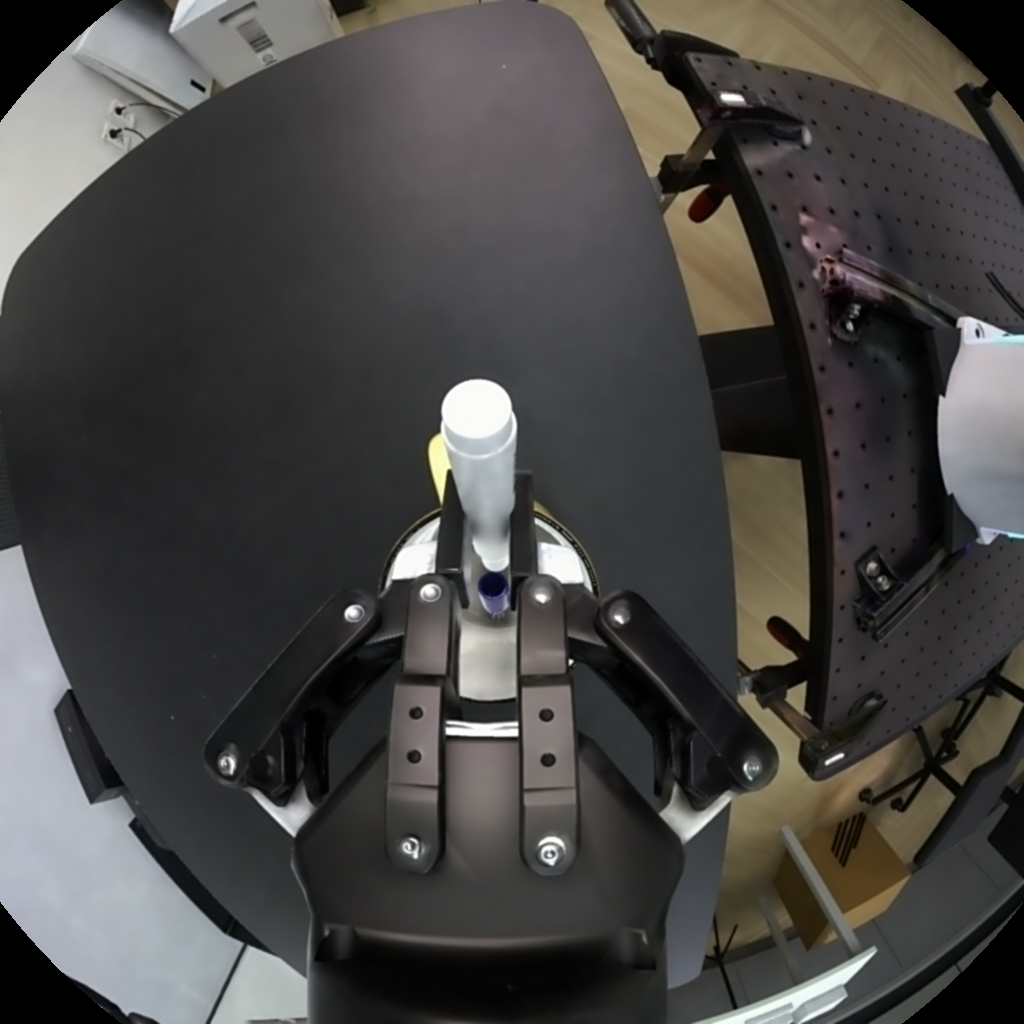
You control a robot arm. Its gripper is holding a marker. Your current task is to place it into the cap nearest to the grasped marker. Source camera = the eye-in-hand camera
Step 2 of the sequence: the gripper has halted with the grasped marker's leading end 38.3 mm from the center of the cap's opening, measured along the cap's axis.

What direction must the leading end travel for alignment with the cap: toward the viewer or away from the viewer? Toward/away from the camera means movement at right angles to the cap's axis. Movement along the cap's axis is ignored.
Away
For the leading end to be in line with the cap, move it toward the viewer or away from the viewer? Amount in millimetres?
2.0 mm away
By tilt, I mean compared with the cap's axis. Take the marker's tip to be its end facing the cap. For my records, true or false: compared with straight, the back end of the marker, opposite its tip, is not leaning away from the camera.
True
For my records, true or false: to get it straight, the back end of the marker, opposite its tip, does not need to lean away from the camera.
False
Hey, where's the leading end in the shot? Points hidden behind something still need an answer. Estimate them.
[495, 558]
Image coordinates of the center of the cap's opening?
[492, 585]
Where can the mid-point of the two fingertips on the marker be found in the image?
[490, 490]
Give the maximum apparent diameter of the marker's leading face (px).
27
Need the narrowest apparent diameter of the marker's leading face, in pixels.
26
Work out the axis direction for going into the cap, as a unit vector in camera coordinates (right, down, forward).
[0.03, 0.50, 0.87]
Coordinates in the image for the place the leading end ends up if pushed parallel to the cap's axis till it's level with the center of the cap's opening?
[500, 588]
